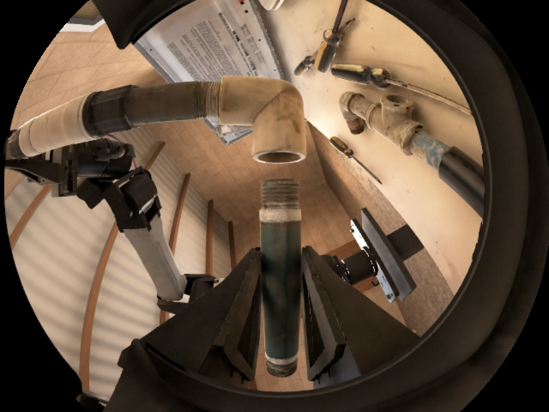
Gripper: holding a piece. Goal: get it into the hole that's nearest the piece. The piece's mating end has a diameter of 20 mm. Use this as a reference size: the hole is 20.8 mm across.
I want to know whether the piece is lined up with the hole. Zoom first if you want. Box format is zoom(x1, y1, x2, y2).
zoom(170, 120, 370, 320)
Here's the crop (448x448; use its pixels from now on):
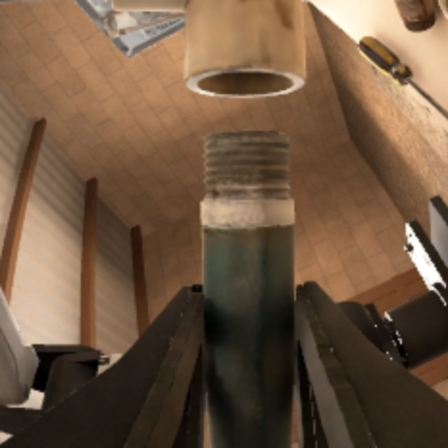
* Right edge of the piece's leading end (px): (289, 136)
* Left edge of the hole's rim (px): (197, 85)
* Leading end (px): (246, 136)
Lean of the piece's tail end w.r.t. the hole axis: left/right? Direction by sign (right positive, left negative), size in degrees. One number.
0
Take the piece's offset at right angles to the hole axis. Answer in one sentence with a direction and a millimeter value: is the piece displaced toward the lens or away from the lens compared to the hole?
It is displaced 4 mm away from the lens.
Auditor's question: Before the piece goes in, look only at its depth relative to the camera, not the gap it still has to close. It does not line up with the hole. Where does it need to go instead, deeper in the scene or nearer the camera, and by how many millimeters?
Nearer the camera, 4 mm
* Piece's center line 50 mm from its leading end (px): (249, 349)
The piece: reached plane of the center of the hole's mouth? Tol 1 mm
No
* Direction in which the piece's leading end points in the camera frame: [-0.02, -1.00, 0.01]
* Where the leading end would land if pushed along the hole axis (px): (245, 88)
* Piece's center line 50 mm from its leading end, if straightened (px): (248, 348)
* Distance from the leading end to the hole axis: 4 mm
